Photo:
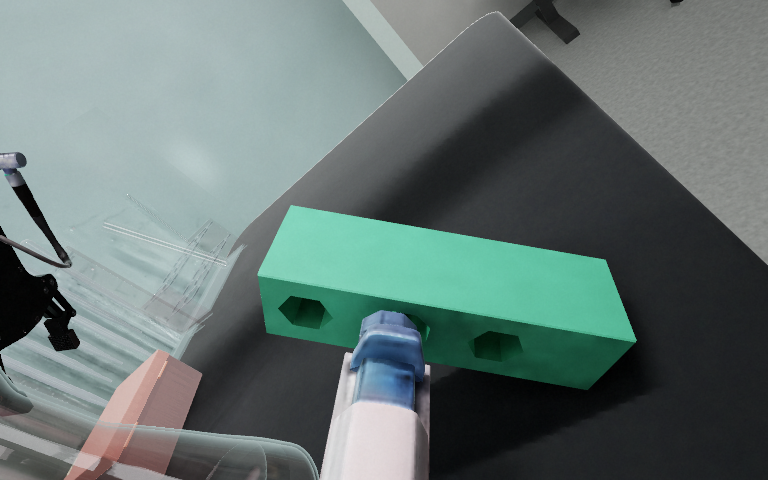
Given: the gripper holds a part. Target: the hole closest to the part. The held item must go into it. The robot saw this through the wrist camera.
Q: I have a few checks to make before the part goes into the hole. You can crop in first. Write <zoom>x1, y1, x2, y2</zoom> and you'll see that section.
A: <zoom>210, 170, 520, 480</zoom>
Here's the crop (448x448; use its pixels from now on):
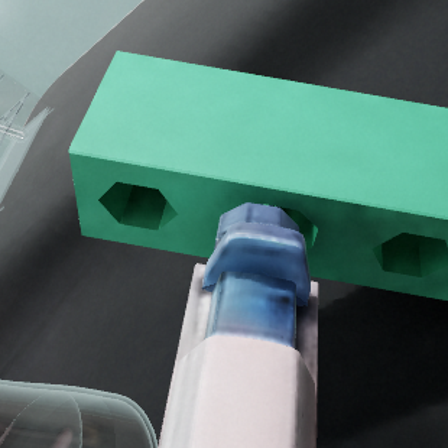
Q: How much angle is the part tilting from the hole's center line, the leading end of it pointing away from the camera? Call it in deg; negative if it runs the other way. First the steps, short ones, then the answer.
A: If it were straight, the part would be seen about 56° from end-on
It's seen about 49° from end-on
Its rear end leans 56 - 49 = 7° toward the camera, so its leading end points away from the camera
=> 7
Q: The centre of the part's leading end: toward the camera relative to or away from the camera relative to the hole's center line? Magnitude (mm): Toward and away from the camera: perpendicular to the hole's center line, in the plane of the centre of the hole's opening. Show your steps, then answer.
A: Leading end at (258, 230), hole at (274, 231)
Gap along the axis ≈ 4.7 mm
Pushed straight in, it lands at (260, 212)
Its miss has a component of 16.4 px toward the camera
Scale that way ≈ 2.58 px/mm
Offset = 16.4 / 2.58 = 6.4 mm
=> Toward, 6.4 mm
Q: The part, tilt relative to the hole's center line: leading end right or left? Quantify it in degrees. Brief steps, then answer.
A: Leading end at (258, 230)
30 mm back along its center line: (244, 360)
If it were straight, that would be at (238, 368)
The difference has a component of 5.2 px right
At about 5.58 px/mm, that's 5.2 / 5.58 = 0.9 mm
Its rear end leans asin(0.9 / 30) = 2° that way, so its leading end points left
=> Left, 2°
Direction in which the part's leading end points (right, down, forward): [0.09, -0.59, 0.80]
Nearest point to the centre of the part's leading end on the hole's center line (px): (272, 248)
